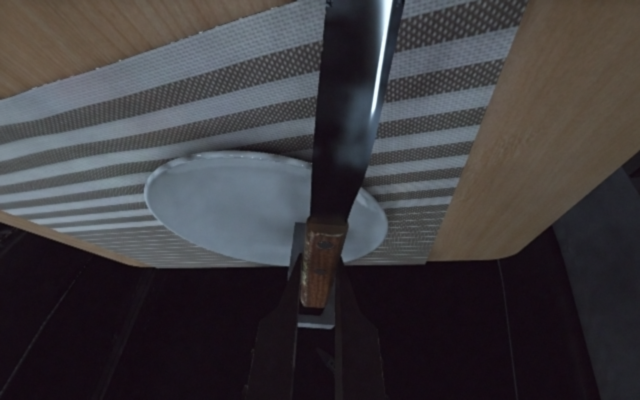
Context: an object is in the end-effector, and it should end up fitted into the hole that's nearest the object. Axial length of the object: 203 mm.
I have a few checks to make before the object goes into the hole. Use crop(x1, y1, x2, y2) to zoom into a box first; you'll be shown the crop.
crop(270, 240, 370, 340)
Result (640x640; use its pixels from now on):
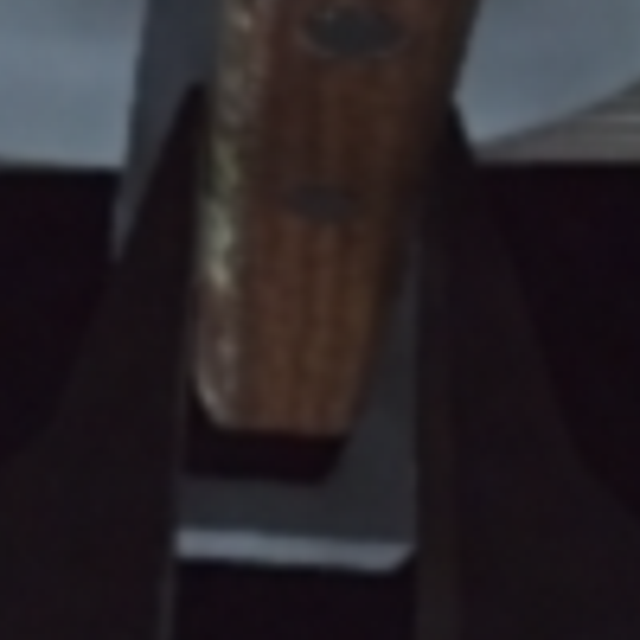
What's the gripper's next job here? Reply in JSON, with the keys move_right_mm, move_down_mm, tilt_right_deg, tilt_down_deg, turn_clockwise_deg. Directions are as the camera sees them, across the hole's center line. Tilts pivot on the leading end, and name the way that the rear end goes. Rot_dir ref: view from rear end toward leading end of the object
{"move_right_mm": -3.3, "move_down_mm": -0.7, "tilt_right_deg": -1, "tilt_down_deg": 6, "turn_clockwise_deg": 0}
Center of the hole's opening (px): (253, 402)
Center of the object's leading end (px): (286, 374)
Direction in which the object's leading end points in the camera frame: [-0.07, 0.62, 0.78]
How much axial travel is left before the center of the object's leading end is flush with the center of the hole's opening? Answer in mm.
Hard to tell from nearly end-on: probably 10 to 30 mm. A look from the side would help.
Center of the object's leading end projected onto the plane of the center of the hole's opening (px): (281, 409)
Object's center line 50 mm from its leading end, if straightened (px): (302, 263)
